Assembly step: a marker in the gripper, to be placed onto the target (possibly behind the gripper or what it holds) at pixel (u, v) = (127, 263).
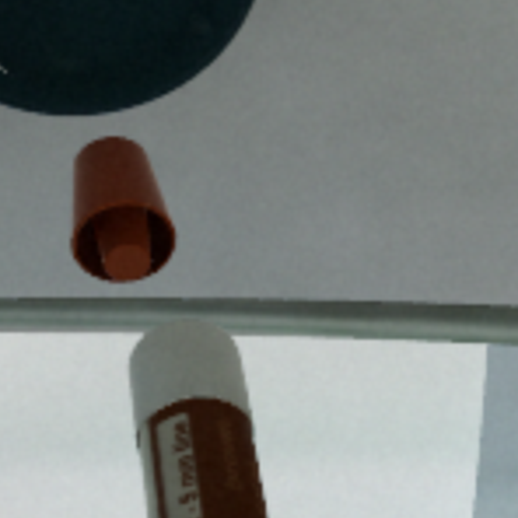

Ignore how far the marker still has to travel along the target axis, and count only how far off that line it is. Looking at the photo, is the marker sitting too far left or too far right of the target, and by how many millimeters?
Too far right, 6.4 mm

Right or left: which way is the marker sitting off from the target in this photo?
right

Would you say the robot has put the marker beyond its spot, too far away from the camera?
No

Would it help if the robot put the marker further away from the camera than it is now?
Yes
